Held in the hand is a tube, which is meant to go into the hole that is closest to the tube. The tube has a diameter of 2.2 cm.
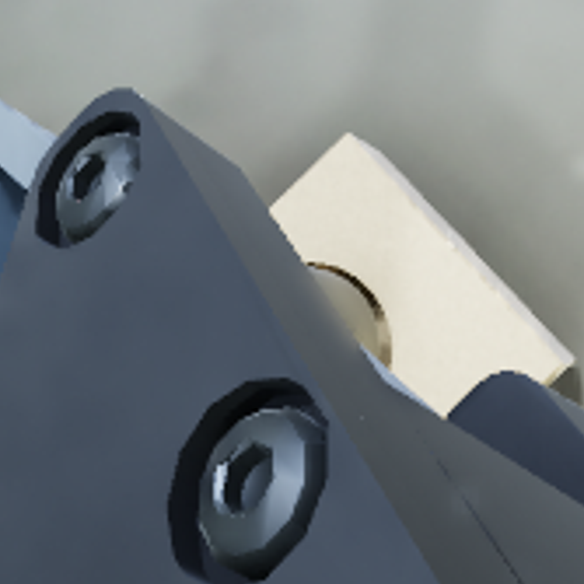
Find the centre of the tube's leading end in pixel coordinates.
(310, 343)
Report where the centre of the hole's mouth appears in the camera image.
(312, 345)
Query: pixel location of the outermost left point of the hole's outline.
(235, 344)
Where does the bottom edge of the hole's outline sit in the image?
(314, 431)
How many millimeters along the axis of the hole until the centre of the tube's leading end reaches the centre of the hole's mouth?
Can't tell exactly when looking along the axis: about 0 to 8 mm. A side view would help.
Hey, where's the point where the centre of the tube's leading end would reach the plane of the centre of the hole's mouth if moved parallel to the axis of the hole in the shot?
(314, 343)
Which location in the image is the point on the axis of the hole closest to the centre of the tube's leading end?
(308, 345)
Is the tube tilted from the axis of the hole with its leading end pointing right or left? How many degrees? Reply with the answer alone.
Right, 6.5°
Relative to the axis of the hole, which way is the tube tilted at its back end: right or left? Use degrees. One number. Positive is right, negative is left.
-6.5
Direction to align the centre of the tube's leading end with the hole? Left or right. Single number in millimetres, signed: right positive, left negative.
-0.3
